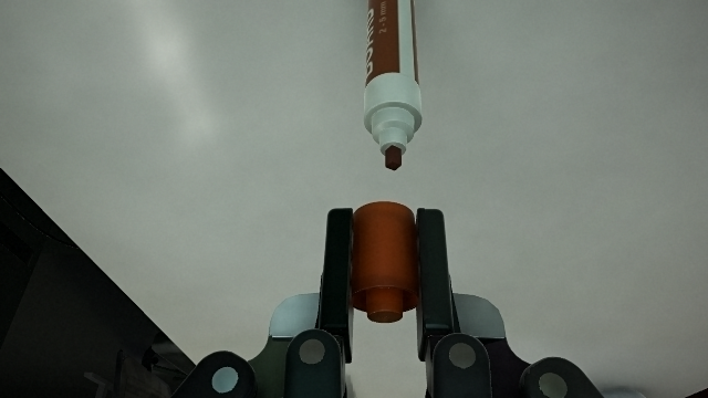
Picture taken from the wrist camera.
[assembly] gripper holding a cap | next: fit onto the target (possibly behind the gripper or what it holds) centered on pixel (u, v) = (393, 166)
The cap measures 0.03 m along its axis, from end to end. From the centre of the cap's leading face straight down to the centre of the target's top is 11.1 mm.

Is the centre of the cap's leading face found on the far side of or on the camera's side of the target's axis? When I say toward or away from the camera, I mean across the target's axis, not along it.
Far side
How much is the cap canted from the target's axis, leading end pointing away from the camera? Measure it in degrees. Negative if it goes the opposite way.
0
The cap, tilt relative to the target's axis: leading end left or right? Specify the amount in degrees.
1 deg left
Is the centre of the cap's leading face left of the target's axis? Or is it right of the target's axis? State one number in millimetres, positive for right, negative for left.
-3.0
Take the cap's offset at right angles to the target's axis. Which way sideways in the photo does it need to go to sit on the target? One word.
right
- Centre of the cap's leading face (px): (383, 217)
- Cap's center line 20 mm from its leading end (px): (384, 281)
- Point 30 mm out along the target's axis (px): (394, 260)
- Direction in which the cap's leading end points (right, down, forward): [0.02, -0.84, 0.55]
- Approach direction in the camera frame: [0.03, -0.84, 0.55]
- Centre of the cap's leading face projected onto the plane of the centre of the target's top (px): (383, 186)
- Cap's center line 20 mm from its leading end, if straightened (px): (383, 281)
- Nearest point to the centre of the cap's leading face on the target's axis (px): (393, 198)
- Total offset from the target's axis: 10.4 mm
